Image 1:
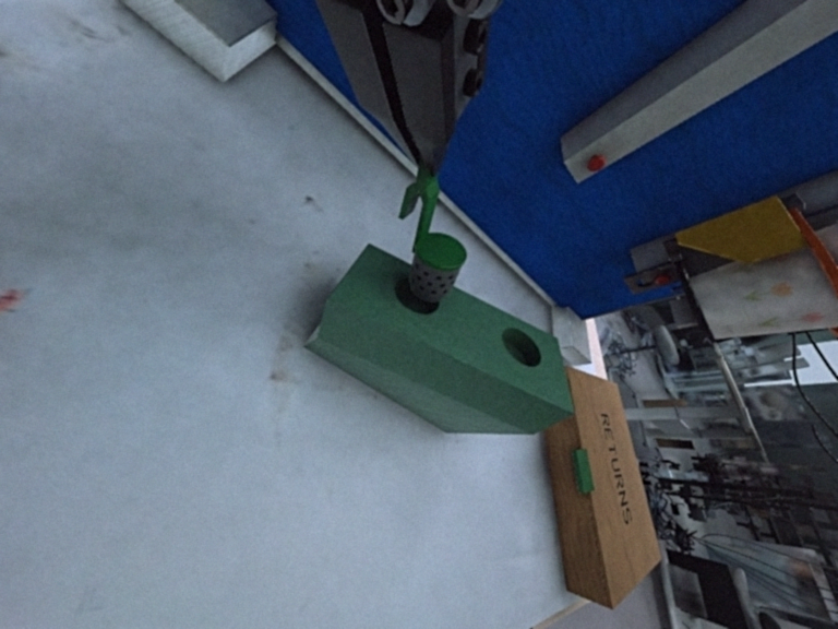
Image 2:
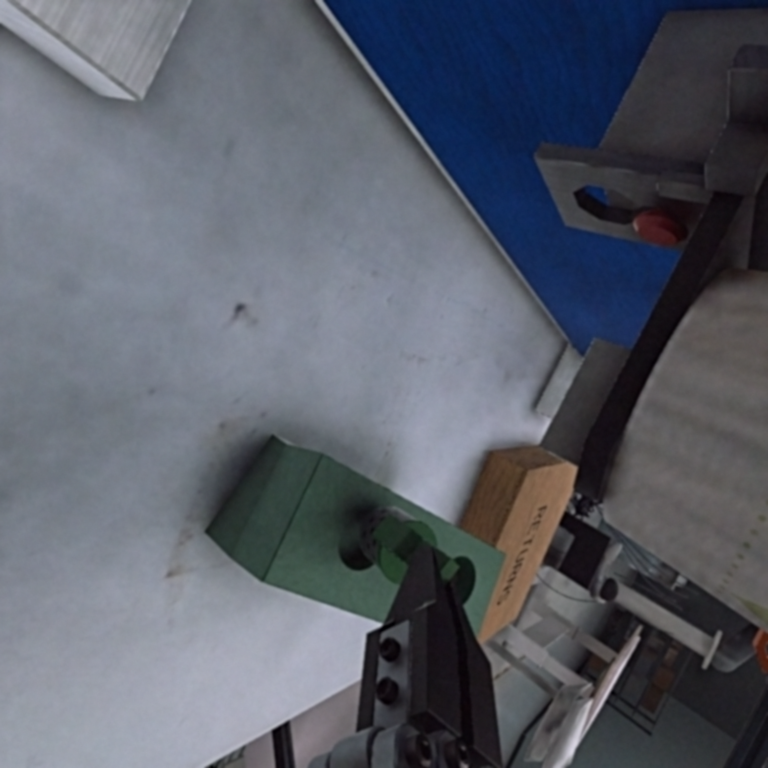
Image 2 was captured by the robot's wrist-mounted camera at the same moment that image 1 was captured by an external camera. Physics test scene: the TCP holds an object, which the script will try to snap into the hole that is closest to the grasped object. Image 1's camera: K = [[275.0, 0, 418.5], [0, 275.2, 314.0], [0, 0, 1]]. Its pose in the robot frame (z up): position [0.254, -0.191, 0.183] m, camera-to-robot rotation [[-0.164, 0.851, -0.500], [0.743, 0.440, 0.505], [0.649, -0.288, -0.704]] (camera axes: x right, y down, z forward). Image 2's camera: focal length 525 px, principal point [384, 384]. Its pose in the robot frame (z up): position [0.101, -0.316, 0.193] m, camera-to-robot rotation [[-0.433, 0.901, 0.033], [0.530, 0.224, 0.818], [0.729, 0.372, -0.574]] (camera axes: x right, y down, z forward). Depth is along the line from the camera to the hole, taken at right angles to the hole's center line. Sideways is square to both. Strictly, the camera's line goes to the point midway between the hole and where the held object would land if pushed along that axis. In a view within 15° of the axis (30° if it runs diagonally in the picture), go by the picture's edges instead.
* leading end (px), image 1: [428, 288]
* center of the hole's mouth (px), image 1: [417, 295]
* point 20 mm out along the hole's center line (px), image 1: [433, 267]
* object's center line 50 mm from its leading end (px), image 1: [456, 205]
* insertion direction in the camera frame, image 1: [-0.40, 0.63, 0.67]
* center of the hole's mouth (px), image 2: [364, 539]
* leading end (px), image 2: [380, 530]
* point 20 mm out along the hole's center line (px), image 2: [393, 553]
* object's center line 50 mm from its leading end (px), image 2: [439, 576]
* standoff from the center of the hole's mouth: 2.7 mm
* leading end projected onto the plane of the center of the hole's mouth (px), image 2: [376, 528]
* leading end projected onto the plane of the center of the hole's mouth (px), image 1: [426, 291]
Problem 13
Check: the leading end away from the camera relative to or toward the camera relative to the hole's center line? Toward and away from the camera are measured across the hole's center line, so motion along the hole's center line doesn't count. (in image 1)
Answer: away
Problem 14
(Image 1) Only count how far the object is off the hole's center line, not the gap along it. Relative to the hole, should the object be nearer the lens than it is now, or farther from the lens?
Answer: Nearer
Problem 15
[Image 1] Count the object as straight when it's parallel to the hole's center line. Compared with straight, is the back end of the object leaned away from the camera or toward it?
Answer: Toward the camera
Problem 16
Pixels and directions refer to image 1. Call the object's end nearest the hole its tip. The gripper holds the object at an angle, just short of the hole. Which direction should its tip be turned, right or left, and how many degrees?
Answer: Left, 9 degrees
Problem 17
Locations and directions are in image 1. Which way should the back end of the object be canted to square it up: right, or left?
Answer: It should be canted right.
